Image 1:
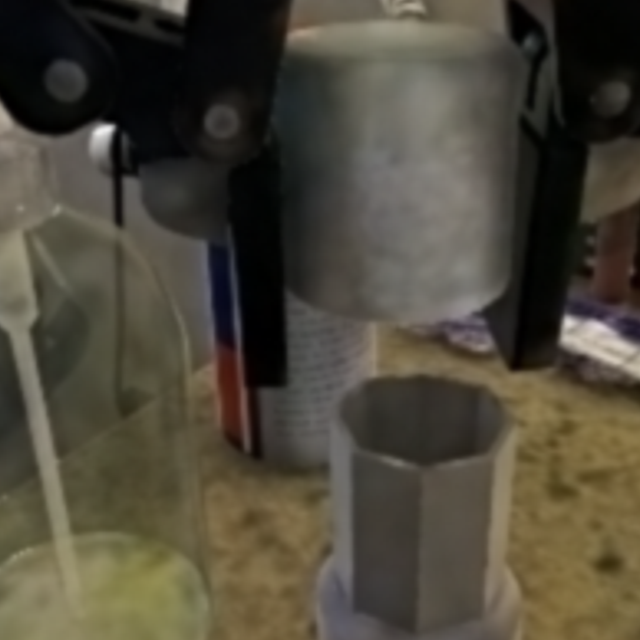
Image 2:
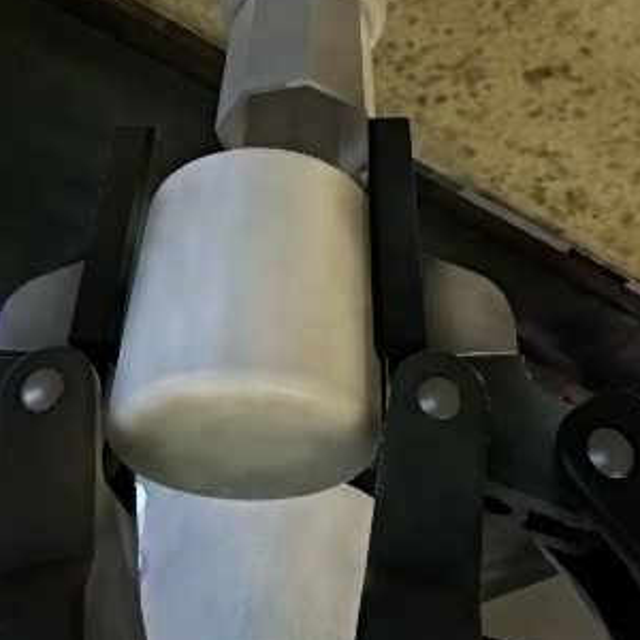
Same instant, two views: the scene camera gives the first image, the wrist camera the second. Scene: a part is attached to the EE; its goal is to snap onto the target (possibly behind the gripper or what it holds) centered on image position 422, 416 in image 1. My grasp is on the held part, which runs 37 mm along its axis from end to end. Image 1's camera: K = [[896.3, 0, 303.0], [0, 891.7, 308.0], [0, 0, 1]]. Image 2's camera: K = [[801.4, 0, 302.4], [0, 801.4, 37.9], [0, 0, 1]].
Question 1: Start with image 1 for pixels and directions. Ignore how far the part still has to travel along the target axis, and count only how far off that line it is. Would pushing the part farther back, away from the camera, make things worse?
Yes
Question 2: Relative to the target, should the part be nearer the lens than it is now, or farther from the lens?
Nearer
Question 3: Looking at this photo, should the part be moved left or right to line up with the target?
It should be moved right.
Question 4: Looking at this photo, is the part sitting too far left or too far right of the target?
It's sitting too far left.
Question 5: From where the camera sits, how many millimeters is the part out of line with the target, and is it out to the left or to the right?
5.2 mm, to the left
